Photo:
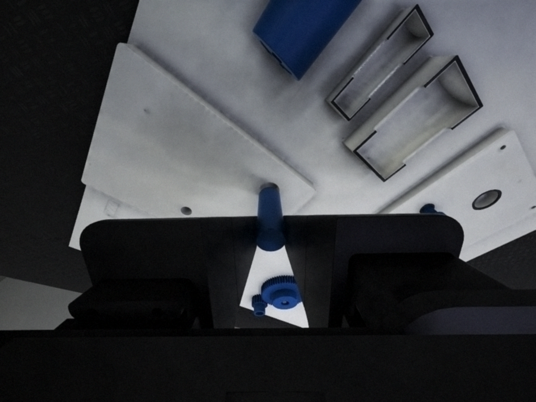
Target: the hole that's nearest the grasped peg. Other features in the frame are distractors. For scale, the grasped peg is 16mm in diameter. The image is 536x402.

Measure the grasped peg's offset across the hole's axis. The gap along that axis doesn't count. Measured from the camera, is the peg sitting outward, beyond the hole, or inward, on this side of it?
Inward
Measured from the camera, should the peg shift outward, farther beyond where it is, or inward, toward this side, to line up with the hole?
Outward
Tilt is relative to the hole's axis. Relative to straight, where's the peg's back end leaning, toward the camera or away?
It's leaning toward the camera.
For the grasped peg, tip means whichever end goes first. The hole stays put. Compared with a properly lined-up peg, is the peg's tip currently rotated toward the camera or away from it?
The tip is rotated 5° away from the camera.
